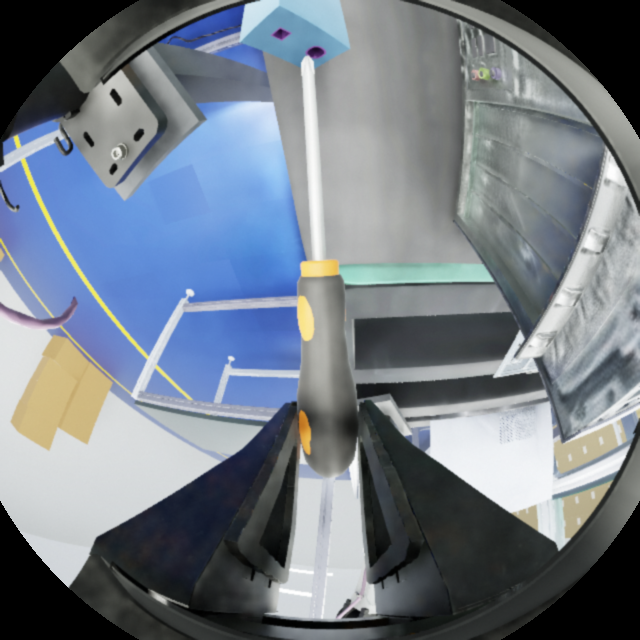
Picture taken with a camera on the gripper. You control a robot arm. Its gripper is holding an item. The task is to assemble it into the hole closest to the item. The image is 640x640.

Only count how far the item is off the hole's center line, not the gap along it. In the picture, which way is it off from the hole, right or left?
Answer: left
